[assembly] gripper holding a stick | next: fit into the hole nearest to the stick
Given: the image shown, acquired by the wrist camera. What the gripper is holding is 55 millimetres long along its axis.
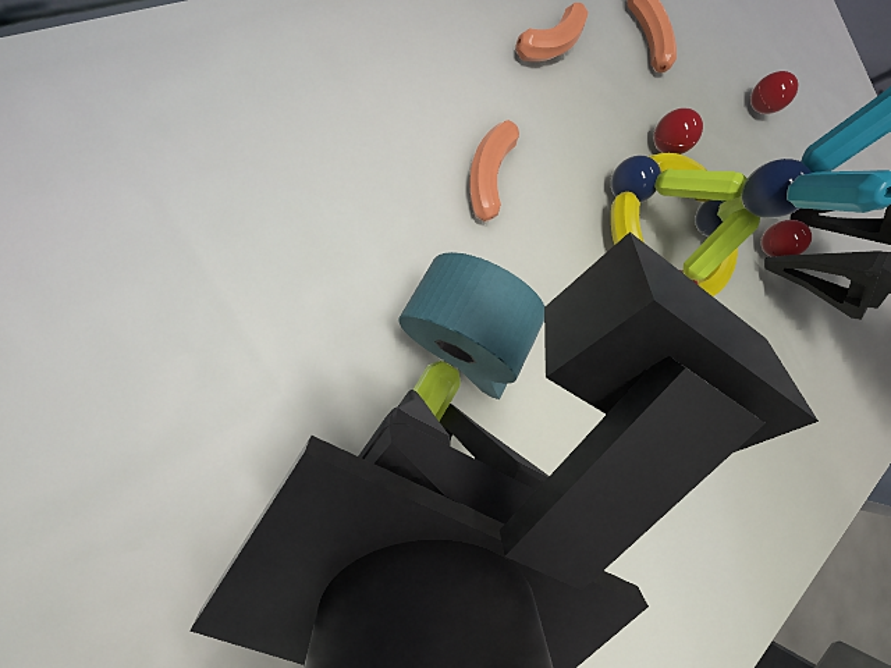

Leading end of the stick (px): (449, 365)
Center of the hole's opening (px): (455, 352)
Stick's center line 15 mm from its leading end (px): (434, 391)
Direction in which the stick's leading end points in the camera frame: [0.51, -0.86, 0.01]
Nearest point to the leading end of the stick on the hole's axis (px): (449, 363)
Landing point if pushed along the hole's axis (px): (455, 354)
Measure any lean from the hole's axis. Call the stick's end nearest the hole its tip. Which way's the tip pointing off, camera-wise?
Toward the camera.
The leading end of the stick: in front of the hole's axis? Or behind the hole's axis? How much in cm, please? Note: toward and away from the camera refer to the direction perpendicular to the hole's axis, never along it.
Can't tell exactly from this view: probably between 0.20 cm behind and 1.50 cm behind. I'd look again from closer, or from another side.
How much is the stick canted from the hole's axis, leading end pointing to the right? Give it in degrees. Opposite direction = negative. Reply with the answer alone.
+2
